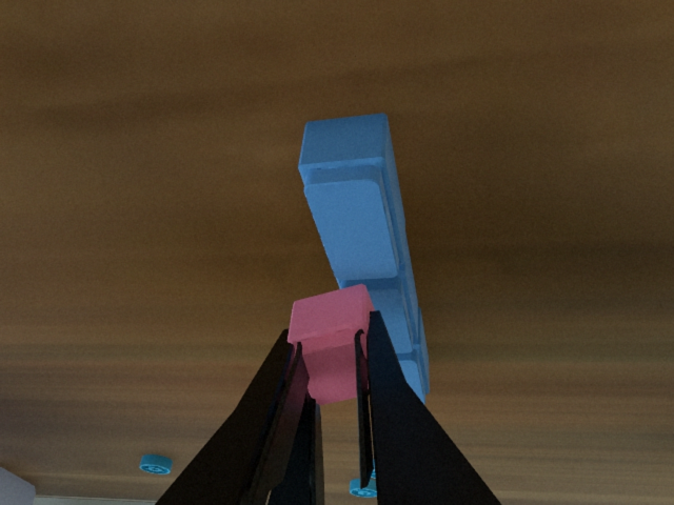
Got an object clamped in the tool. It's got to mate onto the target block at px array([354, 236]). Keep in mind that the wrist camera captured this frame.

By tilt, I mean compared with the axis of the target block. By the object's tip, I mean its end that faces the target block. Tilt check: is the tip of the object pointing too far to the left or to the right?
left

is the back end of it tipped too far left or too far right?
right

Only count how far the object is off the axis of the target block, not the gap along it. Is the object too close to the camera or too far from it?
Too far

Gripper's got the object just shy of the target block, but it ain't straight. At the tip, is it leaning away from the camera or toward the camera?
Away

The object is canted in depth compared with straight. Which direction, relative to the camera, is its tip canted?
Away from the camera

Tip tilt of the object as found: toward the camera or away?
As found, the tip is tilted 21.5° away from the camera.

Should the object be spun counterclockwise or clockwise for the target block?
Clockwise

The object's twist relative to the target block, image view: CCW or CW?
CCW

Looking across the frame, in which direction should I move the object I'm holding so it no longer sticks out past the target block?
To the right.

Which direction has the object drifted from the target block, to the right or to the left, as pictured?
It has drifted to the left.

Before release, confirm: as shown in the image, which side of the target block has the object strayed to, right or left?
Left
